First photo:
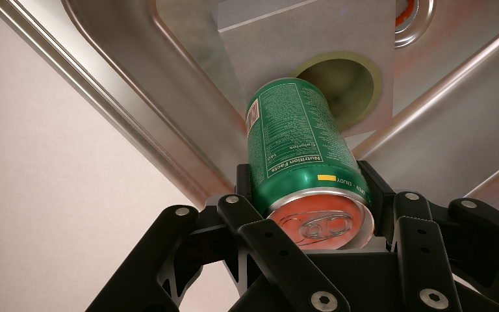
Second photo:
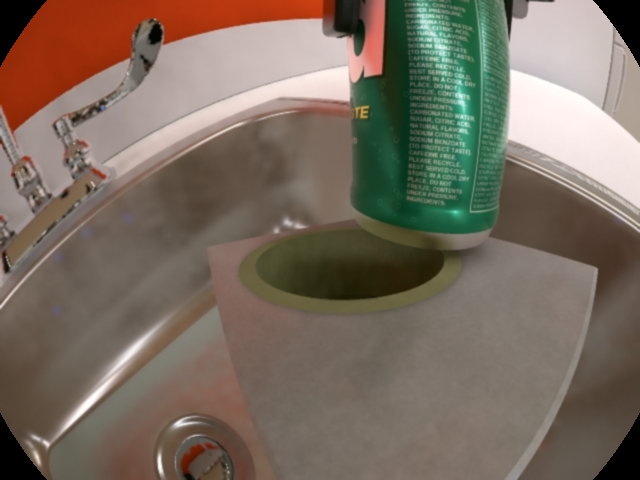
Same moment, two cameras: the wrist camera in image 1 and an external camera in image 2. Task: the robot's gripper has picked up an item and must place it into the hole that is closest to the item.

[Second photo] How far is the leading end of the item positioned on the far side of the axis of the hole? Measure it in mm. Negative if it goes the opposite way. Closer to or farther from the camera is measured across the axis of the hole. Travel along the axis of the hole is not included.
17
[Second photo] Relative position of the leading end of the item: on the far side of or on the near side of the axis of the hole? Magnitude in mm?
Far side, 17 mm
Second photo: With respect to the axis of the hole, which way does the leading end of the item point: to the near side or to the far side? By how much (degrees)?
Far side, 8°
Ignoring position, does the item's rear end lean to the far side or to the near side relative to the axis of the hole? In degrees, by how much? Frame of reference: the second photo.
Near side, 8°
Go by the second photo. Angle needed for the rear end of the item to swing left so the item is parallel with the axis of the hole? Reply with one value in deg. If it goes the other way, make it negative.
5
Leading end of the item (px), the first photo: (285, 112)
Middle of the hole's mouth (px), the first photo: (328, 98)
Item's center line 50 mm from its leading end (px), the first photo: (296, 158)
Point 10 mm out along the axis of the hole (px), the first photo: (332, 107)
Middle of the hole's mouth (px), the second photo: (349, 252)
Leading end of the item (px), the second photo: (422, 219)
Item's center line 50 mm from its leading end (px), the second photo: (430, 80)
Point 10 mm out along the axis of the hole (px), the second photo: (348, 222)
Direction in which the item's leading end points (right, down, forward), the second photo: [0.02, 0.90, 0.43]
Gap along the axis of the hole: 7 mm
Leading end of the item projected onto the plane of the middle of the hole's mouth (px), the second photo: (421, 237)
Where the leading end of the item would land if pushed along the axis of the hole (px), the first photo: (284, 105)
